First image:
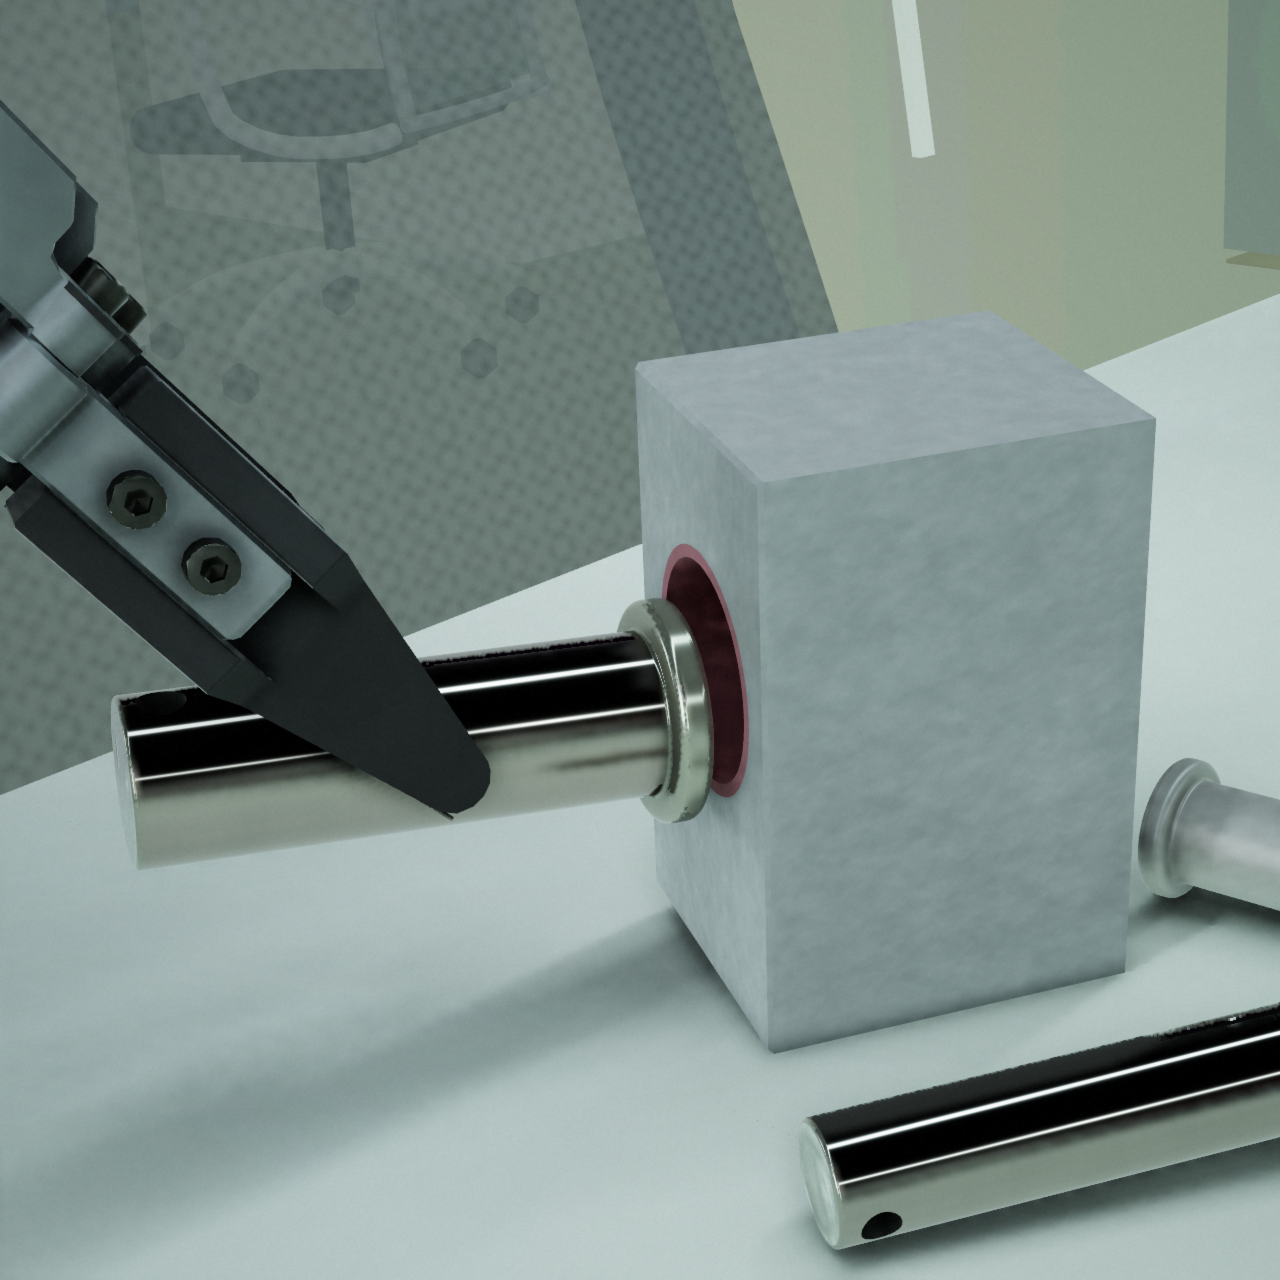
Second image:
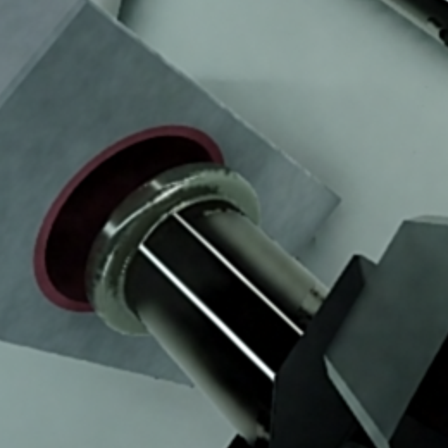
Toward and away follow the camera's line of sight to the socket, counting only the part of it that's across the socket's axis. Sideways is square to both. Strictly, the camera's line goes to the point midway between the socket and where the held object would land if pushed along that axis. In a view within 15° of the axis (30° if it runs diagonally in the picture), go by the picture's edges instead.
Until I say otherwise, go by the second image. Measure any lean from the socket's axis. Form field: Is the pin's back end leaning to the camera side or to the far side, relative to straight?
The back end leans 3° to the camera side.
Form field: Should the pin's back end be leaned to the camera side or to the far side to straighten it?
The back end should be leaned 3° to the far side.
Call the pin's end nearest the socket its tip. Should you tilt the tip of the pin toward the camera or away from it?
toward
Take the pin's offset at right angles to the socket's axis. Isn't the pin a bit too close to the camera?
No
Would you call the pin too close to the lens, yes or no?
No
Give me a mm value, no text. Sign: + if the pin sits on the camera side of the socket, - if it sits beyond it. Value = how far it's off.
-4.1
